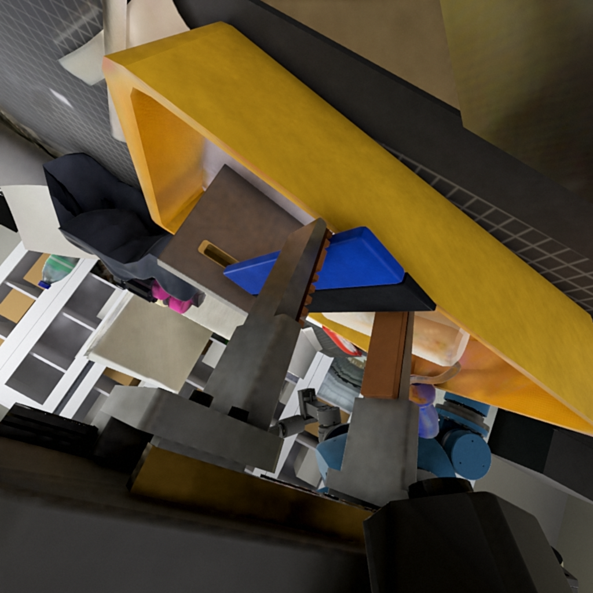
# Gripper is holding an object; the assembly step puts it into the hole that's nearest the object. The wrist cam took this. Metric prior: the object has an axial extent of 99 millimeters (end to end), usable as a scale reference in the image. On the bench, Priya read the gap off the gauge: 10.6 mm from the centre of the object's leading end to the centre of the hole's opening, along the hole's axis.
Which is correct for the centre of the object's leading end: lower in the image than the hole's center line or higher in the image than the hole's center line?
Lower
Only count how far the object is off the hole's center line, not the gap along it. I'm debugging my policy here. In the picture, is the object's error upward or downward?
Downward
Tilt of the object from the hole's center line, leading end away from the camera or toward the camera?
Toward
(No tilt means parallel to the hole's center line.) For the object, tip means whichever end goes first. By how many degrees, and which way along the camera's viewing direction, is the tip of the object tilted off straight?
14° toward the camera
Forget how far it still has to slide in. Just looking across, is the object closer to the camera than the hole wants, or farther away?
farther away
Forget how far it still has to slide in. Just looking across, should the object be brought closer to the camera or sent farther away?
closer
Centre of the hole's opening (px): (241, 270)
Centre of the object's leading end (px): (255, 292)
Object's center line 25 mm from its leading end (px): (279, 290)
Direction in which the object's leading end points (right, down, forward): [-0.62, 0.04, 0.78]
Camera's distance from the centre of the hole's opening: 18.7 cm
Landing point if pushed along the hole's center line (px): (250, 293)
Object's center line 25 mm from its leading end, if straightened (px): (269, 290)
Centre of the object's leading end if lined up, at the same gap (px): (245, 268)
